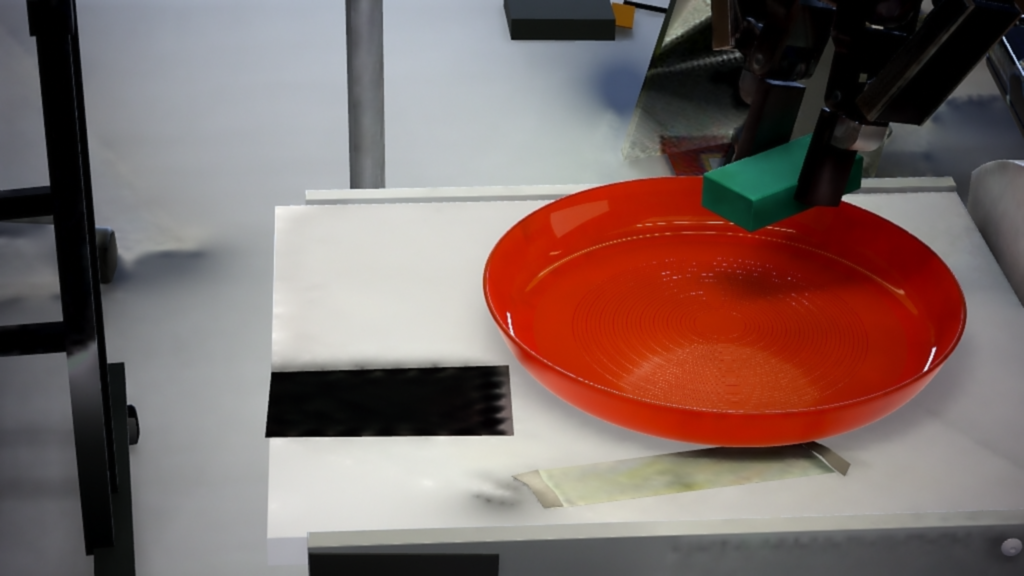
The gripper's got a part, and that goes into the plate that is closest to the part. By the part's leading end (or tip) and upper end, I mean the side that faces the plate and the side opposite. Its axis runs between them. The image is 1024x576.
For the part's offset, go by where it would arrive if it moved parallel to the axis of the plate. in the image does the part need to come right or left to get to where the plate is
left
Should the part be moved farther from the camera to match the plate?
No
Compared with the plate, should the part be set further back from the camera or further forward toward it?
Further forward
